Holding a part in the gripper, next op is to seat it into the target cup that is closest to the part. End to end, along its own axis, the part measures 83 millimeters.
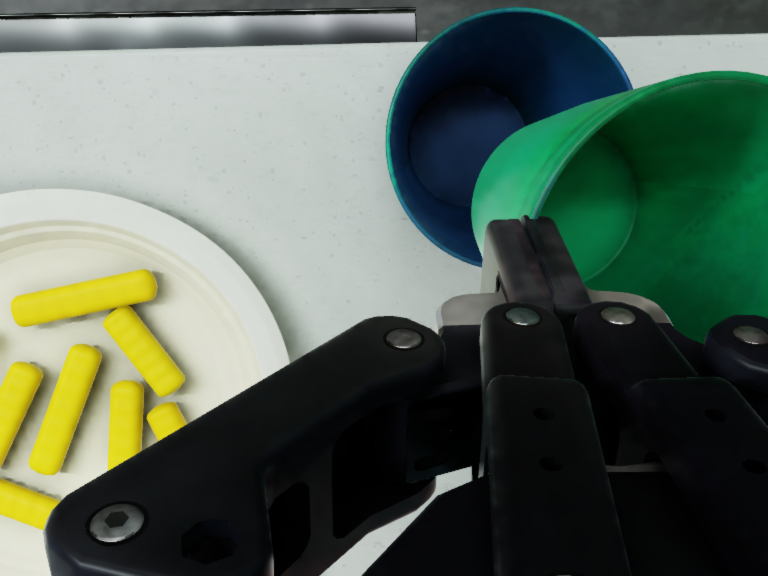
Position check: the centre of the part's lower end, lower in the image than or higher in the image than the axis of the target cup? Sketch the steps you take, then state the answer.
Leading end at [555, 207], target cup at [515, 142]
Gap along the axis ≈ 12.1 mm
Pushed straight in, it lands at [544, 204]
Its miss has a component of 63.0 px down in the image
Scale that way ≈ 3.32 px/mm
Offset = 63.0 / 3.32 = 19.0 mm
Answer: lower

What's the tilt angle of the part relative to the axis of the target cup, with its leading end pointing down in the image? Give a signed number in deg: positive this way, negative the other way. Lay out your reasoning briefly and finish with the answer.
Leading end at [555, 207]
50 mm back along its center line: [632, 241]
If it were straight, that would be at [615, 218]
The difference has a component of 22.7 px down in the image
At about 4.25 px/mm, that's 22.7 / 4.25 = 5.3 mm
Its back end leans asin(5.3 / 50) = 6° that way, so its leading end points up in the image
Answer: -6

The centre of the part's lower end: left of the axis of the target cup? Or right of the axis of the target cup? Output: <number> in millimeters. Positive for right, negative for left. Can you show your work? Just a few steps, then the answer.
Leading end at [555, 207], target cup at [515, 142]
Gap along the axis ≈ 12.1 mm
Pushed straight in, it lands at [544, 204]
Its miss has a component of 30.7 px right
Scale that way ≈ 3.24 px/mm
Offset = 30.7 / 3.24 = 9.5 mm
Answer: 9.5

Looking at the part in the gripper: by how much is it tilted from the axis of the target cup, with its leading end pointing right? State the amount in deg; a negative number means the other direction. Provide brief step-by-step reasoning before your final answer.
Leading end at [555, 207]
50 mm back along its center line: [632, 241]
If it were straight, that would be at [615, 218]
The difference has a component of 19.1 px right
At about 4.14 px/mm, that's 19.1 / 4.14 = 4.6 mm
Its back end leans asin(4.6 / 50) = 5° that way, so its leading end points left
Answer: -5

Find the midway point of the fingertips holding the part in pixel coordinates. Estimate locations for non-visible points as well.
[517, 263]

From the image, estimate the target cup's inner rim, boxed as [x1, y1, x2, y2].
[390, 11, 637, 266]

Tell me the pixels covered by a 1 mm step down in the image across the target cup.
3.4

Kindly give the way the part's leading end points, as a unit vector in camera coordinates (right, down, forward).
[-0.17, -0.25, 0.95]

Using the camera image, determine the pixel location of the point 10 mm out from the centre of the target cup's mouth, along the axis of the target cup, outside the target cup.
[523, 141]

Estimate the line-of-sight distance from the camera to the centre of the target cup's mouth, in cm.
26.5 cm

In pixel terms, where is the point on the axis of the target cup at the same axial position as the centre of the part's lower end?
[525, 141]

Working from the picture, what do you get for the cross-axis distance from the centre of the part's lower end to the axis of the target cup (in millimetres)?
21.2
